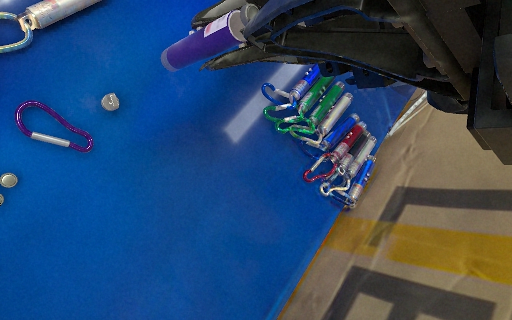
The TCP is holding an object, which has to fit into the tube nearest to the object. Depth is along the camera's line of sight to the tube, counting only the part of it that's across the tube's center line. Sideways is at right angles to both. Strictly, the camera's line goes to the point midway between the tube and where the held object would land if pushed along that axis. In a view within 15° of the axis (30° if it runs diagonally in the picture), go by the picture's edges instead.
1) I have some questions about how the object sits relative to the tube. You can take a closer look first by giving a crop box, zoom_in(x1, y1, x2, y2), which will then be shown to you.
zoom_in(190, 0, 290, 100)
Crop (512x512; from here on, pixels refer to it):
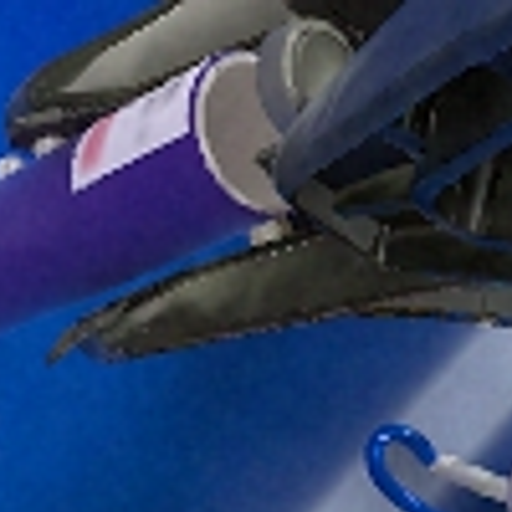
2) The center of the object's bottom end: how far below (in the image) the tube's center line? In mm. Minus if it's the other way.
-1.6
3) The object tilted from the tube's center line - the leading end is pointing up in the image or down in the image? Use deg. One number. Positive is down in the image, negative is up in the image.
-5
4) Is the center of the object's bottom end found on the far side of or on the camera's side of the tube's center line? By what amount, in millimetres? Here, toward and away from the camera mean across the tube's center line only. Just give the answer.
camera's side, 0.7 mm
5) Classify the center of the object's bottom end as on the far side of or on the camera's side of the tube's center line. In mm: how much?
camera's side, 0.7 mm
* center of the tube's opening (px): [258, 134]
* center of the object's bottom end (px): [296, 88]
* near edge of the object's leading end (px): [259, 108]
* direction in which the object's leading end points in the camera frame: [-0.71, -0.02, 0.71]
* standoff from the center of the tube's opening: 6.7 mm
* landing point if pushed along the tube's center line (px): [243, 117]
